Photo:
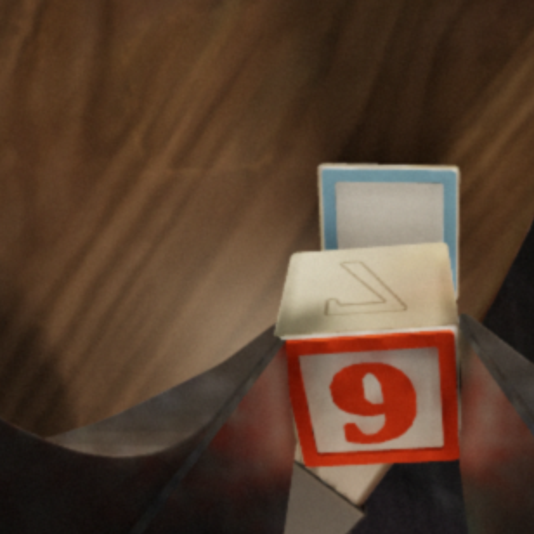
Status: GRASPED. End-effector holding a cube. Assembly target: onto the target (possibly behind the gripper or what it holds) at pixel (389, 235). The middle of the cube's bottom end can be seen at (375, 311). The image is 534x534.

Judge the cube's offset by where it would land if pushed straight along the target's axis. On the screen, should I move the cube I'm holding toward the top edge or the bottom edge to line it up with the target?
top
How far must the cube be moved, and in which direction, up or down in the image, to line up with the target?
13.1 mm up
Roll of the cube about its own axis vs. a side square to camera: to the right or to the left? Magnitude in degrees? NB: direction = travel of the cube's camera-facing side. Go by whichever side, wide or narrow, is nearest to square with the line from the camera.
6.4° left
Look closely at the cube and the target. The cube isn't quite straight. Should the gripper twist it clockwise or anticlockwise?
clockwise
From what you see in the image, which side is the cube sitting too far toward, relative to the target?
The left
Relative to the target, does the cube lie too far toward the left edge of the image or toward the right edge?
It lies too far toward the left edge.
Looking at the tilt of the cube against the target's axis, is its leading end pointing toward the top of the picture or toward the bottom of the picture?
Up
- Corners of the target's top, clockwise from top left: (321, 168), (460, 168), (455, 299), (323, 298)
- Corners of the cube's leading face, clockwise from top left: (290, 251), (447, 238), (452, 365), (313, 374)
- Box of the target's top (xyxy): [321, 168, 460, 299]
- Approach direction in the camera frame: [0.02, -0.28, 0.96]
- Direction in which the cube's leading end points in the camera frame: [0.03, -0.61, 0.79]
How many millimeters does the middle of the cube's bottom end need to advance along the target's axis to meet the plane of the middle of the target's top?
Unclear when looking along the axis: probably 2 to 19 mm. A look from the side would help.
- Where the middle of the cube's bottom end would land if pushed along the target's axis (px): (375, 295)
